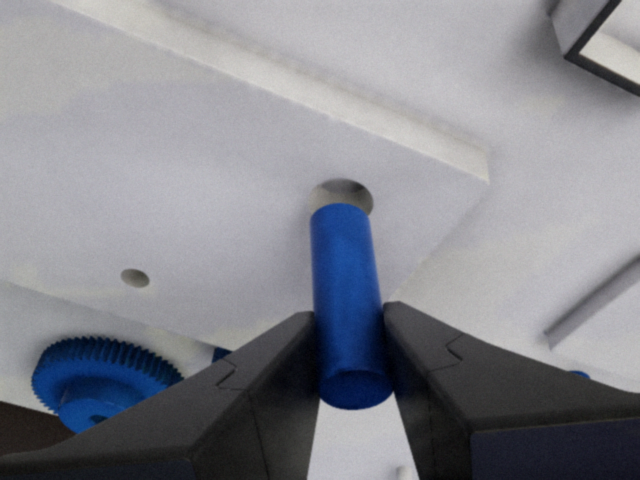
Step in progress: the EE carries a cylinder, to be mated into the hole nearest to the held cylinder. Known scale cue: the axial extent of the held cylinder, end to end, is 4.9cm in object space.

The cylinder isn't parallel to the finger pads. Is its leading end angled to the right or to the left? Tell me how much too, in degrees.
left, 1°
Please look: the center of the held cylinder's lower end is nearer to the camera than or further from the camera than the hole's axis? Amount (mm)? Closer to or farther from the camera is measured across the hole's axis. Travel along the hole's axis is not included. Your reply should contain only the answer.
nearer, 1.9 mm
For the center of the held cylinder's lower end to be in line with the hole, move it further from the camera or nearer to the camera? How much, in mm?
further, 1.9 mm
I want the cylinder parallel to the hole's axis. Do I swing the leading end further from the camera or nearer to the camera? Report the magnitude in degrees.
nearer, 1°
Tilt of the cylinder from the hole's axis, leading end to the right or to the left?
left
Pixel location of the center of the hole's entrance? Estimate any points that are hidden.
[340, 203]
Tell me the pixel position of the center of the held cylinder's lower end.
[339, 223]
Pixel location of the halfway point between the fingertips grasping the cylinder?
[357, 319]
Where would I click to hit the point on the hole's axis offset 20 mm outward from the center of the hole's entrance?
[336, 258]
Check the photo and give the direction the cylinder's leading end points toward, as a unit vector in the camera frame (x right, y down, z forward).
[-0.04, -0.70, 0.71]
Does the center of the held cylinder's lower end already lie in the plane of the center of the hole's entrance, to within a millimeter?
no
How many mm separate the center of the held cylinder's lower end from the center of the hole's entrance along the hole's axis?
9.8 mm
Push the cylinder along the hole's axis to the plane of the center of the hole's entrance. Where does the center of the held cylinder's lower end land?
[341, 198]
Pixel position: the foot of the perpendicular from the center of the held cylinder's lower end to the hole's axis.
[338, 229]
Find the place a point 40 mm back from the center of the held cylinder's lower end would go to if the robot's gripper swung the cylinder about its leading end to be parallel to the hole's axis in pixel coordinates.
[330, 355]
